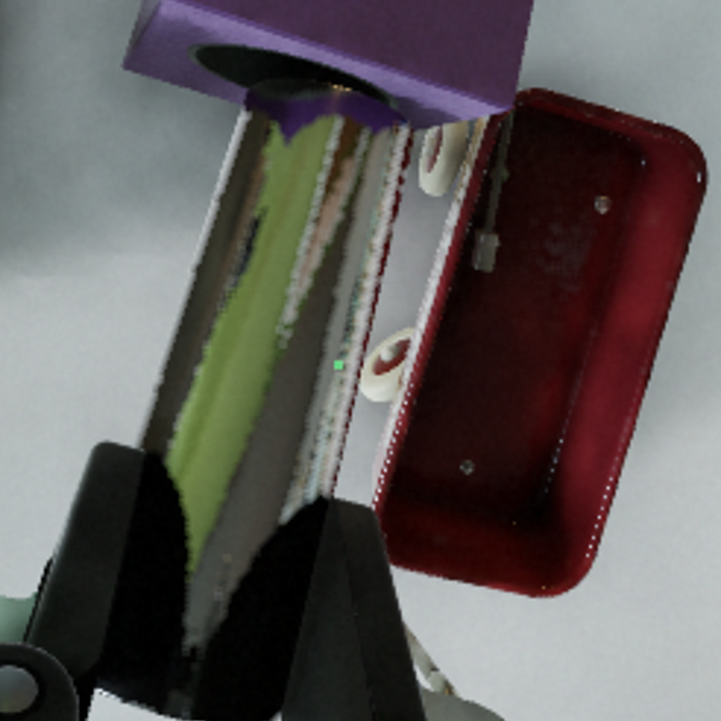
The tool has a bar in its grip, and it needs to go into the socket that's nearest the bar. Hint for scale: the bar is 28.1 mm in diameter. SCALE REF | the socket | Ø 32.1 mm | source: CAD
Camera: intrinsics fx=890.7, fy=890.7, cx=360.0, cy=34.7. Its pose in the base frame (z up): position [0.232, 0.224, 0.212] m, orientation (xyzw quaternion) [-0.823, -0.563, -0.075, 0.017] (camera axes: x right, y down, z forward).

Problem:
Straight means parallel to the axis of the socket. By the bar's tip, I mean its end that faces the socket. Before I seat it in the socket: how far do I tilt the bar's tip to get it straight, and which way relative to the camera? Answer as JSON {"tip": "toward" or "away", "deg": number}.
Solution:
{"tip": "toward", "deg": 10}
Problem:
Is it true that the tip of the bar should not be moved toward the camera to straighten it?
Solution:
No
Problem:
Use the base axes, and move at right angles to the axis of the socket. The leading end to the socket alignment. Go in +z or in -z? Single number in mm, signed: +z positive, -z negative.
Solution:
2
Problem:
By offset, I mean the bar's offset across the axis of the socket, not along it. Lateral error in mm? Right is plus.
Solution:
7 mm
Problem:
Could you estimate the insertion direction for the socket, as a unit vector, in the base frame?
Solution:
[-0.76, 0.59, -0.29]
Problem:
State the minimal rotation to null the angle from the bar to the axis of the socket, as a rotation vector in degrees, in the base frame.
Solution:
[5, 8, 2]
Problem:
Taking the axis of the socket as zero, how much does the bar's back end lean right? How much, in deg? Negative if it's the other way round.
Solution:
-1
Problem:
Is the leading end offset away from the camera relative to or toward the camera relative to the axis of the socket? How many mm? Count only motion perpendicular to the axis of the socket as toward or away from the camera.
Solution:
Unclear from this view: probably between 2 mm toward and 8 mm away. A closer look or another angle would help.
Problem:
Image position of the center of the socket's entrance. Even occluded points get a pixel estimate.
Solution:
(292, 81)
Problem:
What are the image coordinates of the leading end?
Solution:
(330, 116)
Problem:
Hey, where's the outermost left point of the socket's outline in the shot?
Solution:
(194, 56)
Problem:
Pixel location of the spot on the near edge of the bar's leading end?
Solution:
(341, 85)
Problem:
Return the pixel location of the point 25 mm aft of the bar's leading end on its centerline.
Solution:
(289, 267)
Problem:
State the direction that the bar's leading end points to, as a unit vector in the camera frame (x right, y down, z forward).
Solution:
[0.24, -0.87, 0.43]
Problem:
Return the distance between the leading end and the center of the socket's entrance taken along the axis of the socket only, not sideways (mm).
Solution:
3
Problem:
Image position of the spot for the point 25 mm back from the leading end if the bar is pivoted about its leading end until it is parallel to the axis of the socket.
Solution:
(291, 271)
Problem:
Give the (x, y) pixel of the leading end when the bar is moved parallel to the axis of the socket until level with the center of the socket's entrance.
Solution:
(335, 95)
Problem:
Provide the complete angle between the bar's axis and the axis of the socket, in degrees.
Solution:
10
